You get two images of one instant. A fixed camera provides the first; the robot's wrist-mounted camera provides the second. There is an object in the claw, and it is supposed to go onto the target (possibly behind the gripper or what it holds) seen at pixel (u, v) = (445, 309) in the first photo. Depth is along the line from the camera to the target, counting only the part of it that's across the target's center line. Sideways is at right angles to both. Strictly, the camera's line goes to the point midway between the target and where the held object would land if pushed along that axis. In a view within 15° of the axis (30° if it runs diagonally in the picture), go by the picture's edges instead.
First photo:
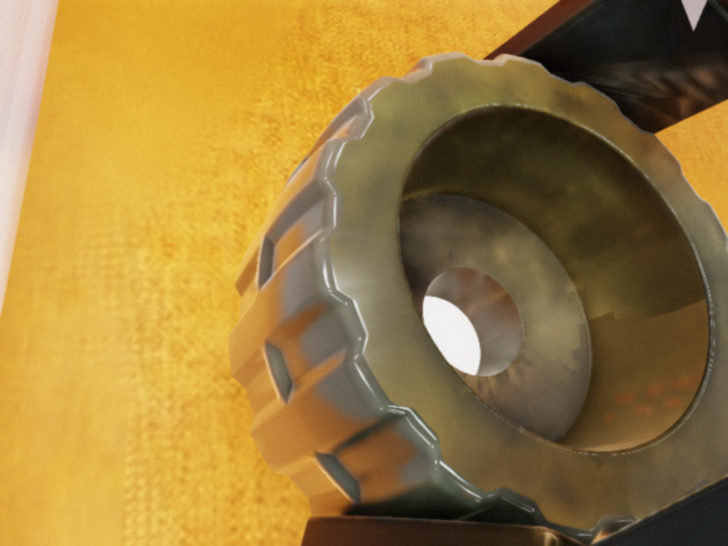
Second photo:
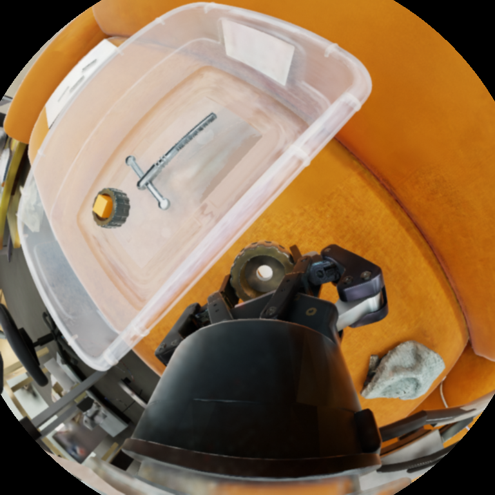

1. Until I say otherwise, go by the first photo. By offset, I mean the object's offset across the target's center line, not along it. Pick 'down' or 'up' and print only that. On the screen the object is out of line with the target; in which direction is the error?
down
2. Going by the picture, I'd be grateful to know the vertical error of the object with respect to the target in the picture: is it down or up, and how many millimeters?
Down, 3 mm
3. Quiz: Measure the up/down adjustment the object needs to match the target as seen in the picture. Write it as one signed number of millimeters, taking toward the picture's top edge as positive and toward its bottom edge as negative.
+3 mm
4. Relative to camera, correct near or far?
Far
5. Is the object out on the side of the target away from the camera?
No
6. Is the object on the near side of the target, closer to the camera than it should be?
Yes
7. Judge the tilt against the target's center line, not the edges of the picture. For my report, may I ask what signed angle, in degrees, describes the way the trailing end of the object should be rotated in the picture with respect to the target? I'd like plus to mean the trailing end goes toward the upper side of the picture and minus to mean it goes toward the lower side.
+2°
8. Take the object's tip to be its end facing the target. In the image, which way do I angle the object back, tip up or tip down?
Tip down
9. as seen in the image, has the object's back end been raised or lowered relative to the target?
it's been lowered.
